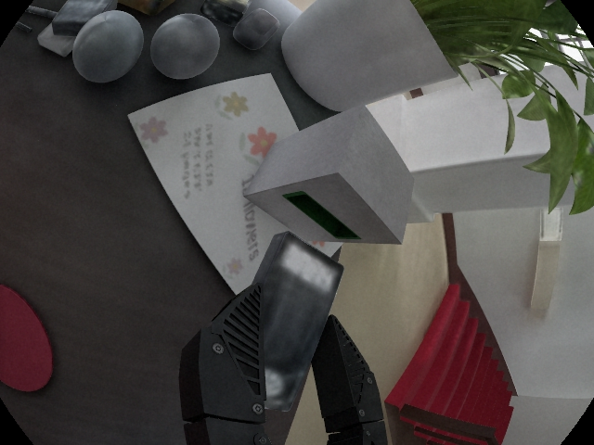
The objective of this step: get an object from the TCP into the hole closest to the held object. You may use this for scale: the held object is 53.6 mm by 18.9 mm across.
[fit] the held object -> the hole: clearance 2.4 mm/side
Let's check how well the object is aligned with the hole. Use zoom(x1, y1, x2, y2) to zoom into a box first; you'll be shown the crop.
zoom(170, 110, 470, 410)
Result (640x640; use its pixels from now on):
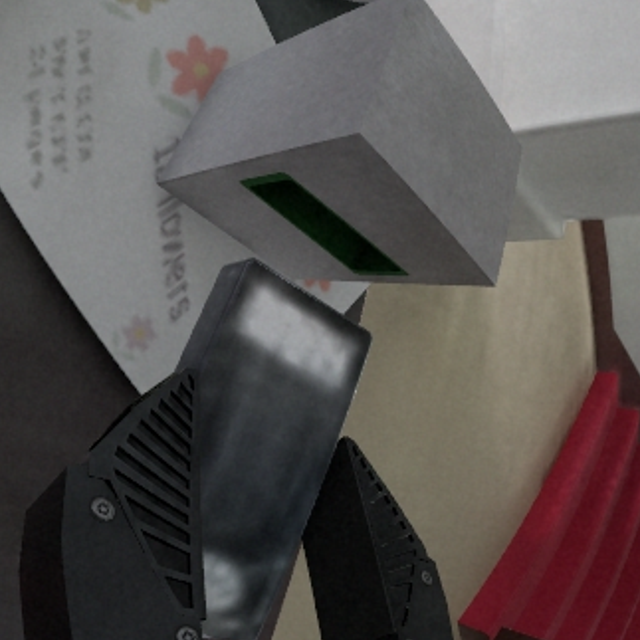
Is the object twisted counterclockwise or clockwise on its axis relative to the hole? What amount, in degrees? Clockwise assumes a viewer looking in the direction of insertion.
8° counterclockwise
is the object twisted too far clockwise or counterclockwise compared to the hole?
counterclockwise
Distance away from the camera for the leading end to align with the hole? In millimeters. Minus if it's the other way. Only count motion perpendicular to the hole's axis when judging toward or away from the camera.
-0.5
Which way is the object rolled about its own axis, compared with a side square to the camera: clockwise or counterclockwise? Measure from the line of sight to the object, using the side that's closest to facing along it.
clockwise
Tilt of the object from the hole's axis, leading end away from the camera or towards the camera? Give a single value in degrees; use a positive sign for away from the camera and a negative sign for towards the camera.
5
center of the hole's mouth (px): (329, 230)
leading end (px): (302, 298)
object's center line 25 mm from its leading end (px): (274, 369)
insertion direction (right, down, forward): [0.37, -0.87, 0.33]
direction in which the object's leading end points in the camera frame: [0.36, -0.83, 0.42]
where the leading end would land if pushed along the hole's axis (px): (328, 231)
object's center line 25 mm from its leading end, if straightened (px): (273, 370)
